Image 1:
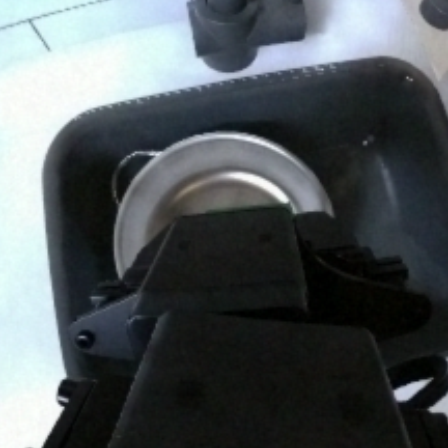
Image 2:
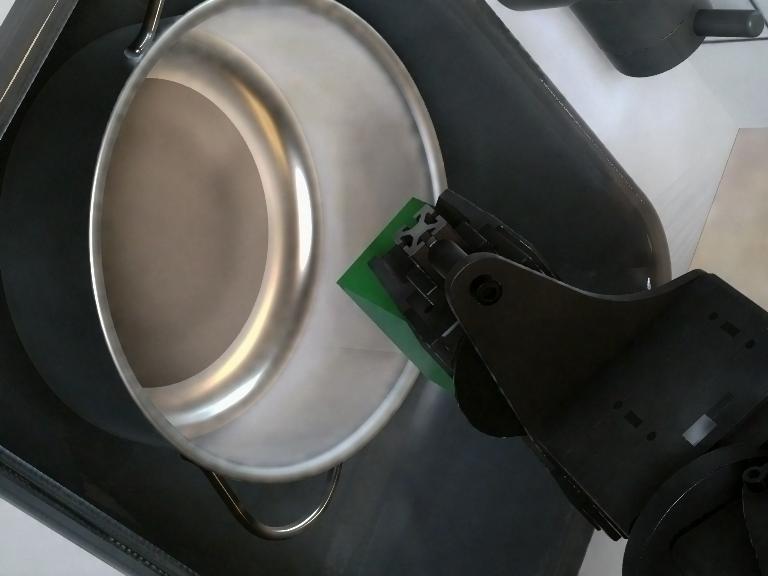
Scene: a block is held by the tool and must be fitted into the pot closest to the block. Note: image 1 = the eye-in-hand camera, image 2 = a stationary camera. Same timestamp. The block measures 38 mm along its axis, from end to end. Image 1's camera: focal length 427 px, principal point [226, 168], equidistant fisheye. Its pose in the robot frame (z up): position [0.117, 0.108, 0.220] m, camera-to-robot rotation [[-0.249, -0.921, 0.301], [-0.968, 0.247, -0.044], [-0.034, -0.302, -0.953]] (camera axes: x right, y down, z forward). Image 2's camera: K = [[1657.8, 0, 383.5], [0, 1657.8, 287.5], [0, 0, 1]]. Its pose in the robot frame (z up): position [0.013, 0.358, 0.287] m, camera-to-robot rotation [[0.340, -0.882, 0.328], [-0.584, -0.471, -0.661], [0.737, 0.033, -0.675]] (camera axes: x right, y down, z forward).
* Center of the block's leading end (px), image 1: [251, 235]
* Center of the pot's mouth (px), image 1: [224, 238]
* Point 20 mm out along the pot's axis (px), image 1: [222, 232]
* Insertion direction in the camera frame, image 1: [0.03, 0.30, 0.95]
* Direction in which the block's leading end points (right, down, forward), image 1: [0.09, -0.07, 0.99]
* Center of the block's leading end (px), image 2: [420, 289]
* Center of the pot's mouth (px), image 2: [290, 235]
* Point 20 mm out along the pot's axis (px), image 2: [349, 236]
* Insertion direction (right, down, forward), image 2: [-0.74, -0.03, 0.67]
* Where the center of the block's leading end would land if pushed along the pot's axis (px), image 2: [310, 284]
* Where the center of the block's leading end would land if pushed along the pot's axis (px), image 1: [249, 245]
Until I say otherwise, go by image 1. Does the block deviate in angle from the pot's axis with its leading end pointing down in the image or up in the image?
Up
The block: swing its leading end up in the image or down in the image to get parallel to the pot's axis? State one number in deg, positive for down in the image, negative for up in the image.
+21
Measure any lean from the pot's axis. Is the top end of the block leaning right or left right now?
Left
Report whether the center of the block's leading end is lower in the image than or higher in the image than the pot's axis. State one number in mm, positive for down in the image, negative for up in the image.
+3.9
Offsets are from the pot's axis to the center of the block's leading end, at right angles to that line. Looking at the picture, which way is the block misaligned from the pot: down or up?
Down
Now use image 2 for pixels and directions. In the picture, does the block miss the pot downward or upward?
It misses downward in the picture.
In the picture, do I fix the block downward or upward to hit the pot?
Fix it upward in the picture.
